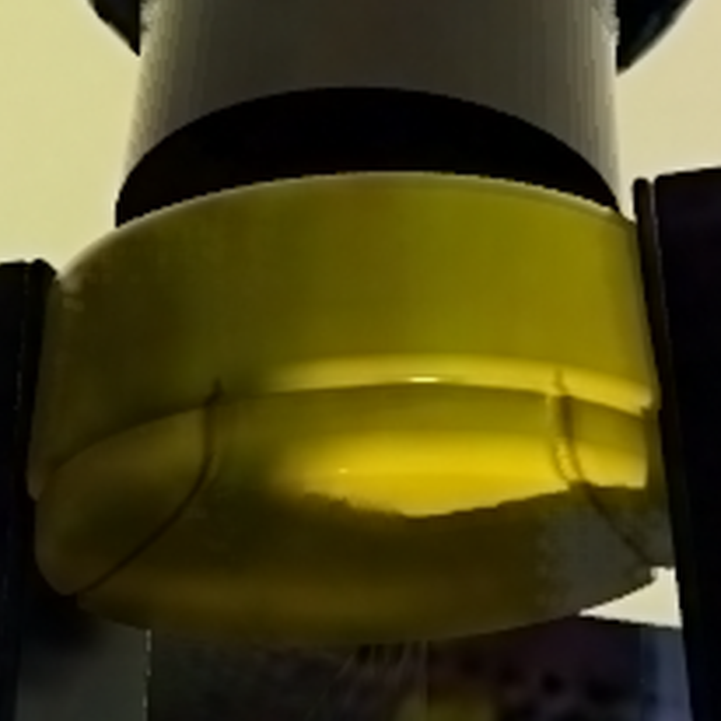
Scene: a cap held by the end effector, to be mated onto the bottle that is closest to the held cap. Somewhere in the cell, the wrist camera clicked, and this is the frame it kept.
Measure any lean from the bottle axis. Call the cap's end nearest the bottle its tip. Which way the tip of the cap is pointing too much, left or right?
It points too much to the left.
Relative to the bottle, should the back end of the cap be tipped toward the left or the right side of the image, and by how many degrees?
Toward the left side, 5 degrees
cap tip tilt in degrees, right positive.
-5
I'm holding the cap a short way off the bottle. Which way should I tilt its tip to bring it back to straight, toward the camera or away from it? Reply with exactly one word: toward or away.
away
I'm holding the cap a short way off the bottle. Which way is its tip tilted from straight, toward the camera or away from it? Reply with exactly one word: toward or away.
toward
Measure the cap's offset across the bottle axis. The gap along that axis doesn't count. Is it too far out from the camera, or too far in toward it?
Too far out from the camera, 2.1 mm.
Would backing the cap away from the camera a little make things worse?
Yes
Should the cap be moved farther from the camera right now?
No
